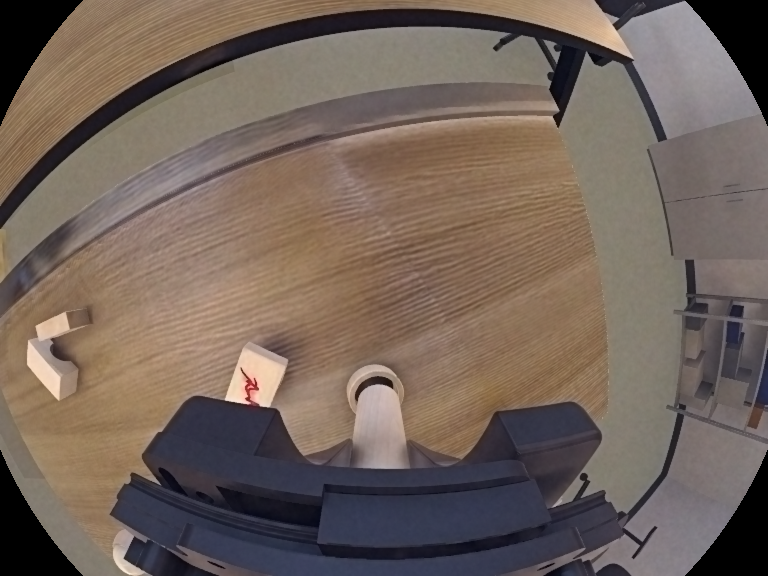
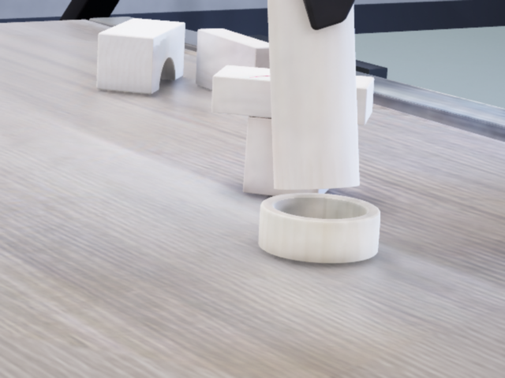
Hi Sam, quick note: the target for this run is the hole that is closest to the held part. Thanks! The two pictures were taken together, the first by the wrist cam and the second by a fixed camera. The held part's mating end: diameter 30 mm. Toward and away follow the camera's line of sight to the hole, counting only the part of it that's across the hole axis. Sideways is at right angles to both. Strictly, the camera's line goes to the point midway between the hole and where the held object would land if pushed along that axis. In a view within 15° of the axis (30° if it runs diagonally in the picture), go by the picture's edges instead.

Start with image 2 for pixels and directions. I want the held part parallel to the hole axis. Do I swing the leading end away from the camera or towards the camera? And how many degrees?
Away, 10 degrees
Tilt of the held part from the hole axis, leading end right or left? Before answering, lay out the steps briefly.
Leading end at (316, 187)
50 mm back along its center line: (311, 44)
If it were straight, that would be at (325, 46)
The difference has a component of 14.5 px left
At about 2.89 px/mm, that's 14.5 / 2.89 = 5.0 mm
Its tail end leans asin(5.0 / 50) = 6° that way, so its leading end points right
So: Right
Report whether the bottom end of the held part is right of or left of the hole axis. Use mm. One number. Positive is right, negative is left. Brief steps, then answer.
Leading end at (316, 187), hole at (320, 206)
Gap along the axis ≈ 7.0 mm
Pushed straight in, it lands at (315, 206)
Its miss has a component of 5.2 px left
Scale that way ≈ 2.85 px/mm
Offset = 5.2 / 2.85 = 1.8 mm
So: -1.8
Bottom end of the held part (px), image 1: (378, 402)
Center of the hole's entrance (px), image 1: (376, 396)
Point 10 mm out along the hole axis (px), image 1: (379, 402)
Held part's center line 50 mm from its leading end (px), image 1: (378, 442)
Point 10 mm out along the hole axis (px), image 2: (322, 178)
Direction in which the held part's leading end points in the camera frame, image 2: [0.04, 1.00, 0.05]
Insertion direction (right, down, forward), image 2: [-0.05, 0.97, 0.23]
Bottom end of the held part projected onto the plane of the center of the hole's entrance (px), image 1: (376, 399)
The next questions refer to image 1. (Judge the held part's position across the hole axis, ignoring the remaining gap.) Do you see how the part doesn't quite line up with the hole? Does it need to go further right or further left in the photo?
It needs to go further right.
